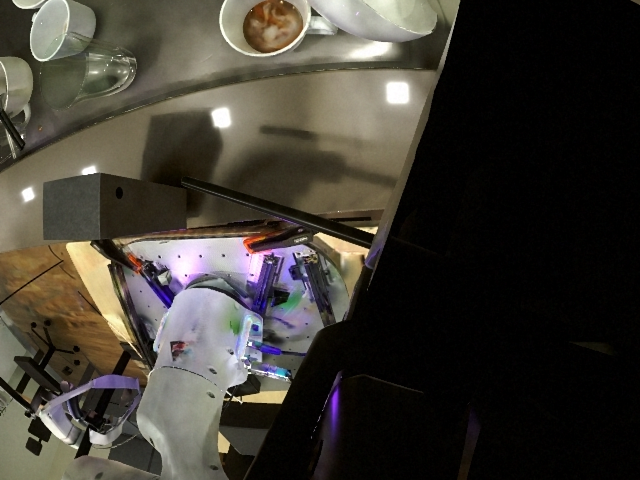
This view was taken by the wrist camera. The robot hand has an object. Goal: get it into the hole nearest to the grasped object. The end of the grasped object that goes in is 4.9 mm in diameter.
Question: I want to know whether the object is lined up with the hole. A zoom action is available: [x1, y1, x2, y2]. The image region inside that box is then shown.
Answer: [90, 90, 280, 280]
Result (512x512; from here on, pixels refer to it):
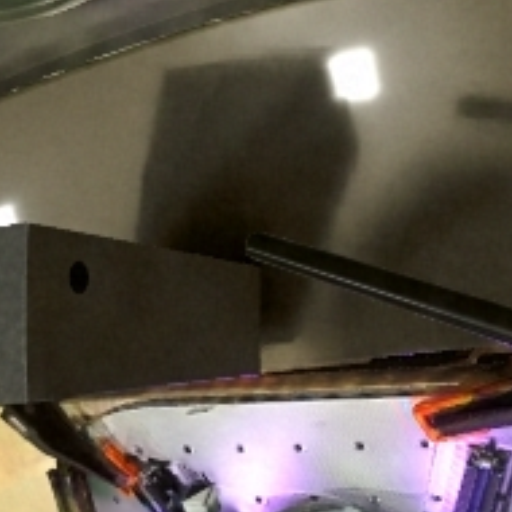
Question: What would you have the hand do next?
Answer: Swing the object's rear end 16 deg toward the top of the picture and 13 deg further from the camera, pivoting on its leading end. Shift the object 3 mm toward the bottom of the picture and 7 mm nearer to the camera. Then slide it straight in.
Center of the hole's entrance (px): x=79, y=277
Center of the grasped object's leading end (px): x=251, y=243
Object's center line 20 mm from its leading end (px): x=350, y=274
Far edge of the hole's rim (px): x=88, y=276
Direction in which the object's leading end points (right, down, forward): [-0.94, -0.32, 0.13]
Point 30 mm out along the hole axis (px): x=224, y=266
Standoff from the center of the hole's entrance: 32 mm
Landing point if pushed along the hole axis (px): x=100, y=256
